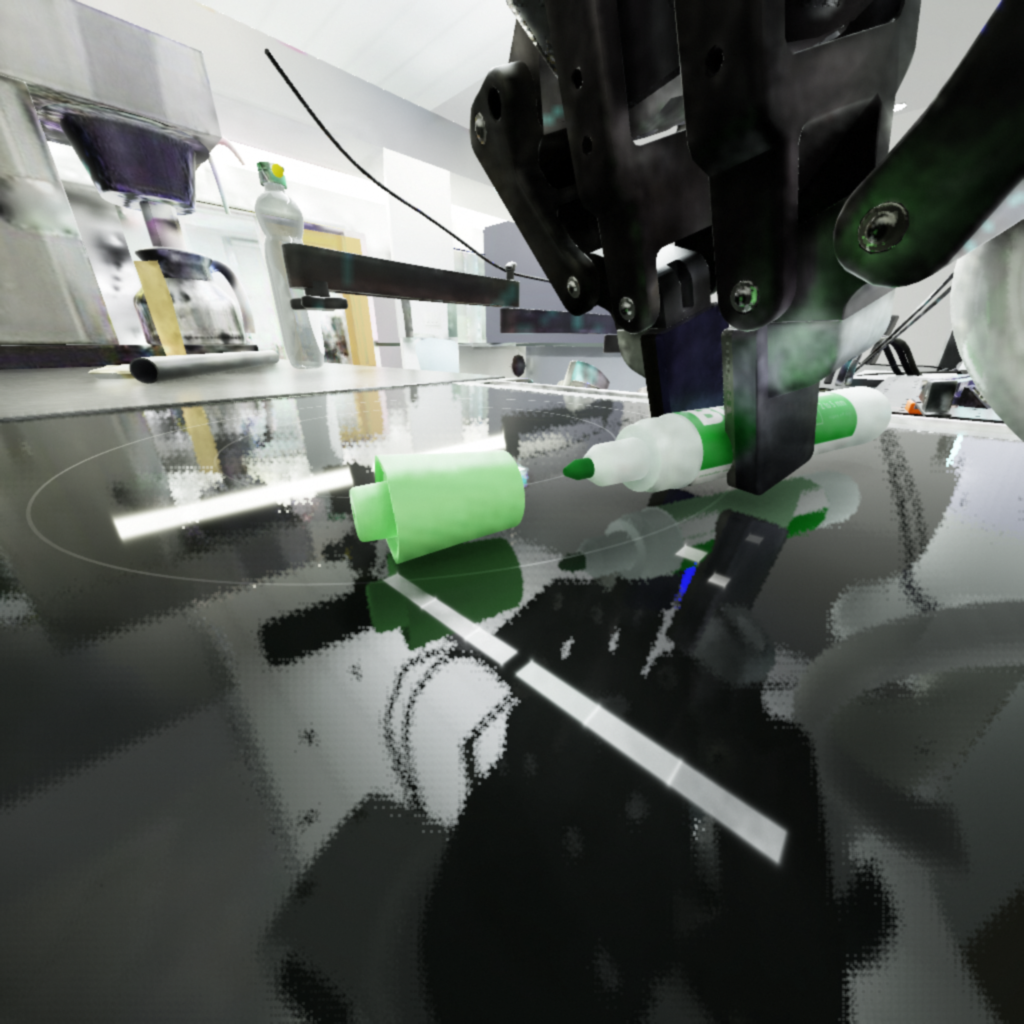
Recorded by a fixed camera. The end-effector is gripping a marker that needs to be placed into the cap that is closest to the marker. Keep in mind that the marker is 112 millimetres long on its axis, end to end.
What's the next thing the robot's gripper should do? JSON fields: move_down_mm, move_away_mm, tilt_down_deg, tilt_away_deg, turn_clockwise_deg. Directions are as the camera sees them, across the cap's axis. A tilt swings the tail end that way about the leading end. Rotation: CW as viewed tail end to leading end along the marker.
{"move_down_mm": 1.4, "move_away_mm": 1.3, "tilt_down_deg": 1, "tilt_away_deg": 0, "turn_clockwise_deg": 0}
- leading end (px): [564, 472]
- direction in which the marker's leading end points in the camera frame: [-0.89, 0.20, -0.41]
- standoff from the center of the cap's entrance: 13.1 mm
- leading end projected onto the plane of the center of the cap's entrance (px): [508, 481]
